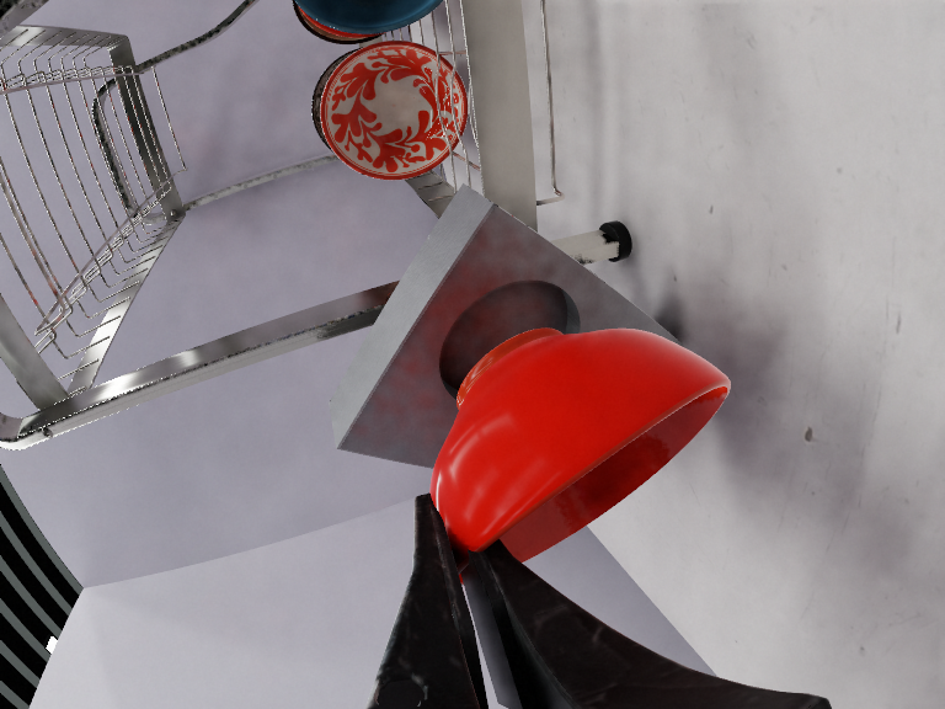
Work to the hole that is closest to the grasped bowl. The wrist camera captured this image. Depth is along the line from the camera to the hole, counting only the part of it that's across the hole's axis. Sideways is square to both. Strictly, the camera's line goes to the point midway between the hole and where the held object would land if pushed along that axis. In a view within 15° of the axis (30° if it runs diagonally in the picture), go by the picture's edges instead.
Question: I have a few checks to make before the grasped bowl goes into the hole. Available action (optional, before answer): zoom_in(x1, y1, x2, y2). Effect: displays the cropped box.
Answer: zoom_in(330, 240, 680, 590)
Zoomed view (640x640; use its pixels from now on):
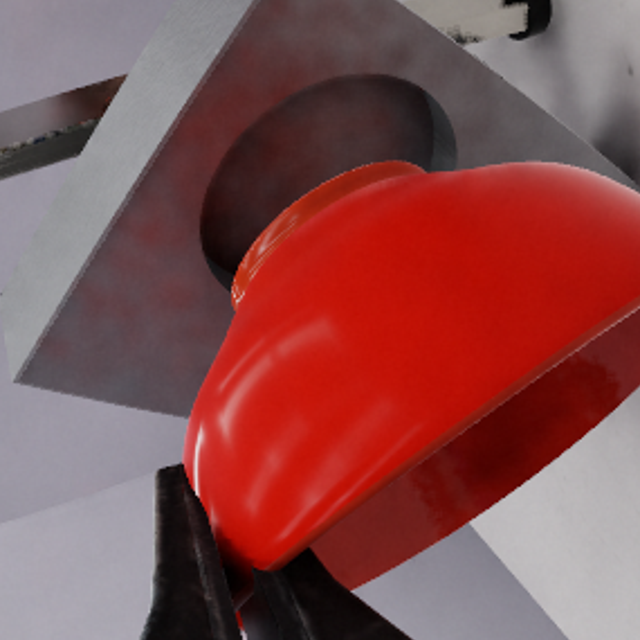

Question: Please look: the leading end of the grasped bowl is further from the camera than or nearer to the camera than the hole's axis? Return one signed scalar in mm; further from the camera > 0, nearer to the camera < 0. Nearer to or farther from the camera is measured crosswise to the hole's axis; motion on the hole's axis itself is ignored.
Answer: 0.6

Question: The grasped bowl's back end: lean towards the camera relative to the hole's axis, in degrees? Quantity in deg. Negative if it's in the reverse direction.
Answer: -16

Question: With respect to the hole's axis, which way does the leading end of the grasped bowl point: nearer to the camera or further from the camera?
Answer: Nearer
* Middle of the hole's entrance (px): (336, 202)
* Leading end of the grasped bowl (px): (333, 246)
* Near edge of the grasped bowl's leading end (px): (296, 197)
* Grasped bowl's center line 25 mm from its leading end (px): (399, 337)
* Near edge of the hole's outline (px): (269, 108)
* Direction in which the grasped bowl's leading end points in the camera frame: [-0.48, -0.70, 0.53]
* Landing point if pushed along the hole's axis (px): (315, 220)
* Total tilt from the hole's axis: 16°
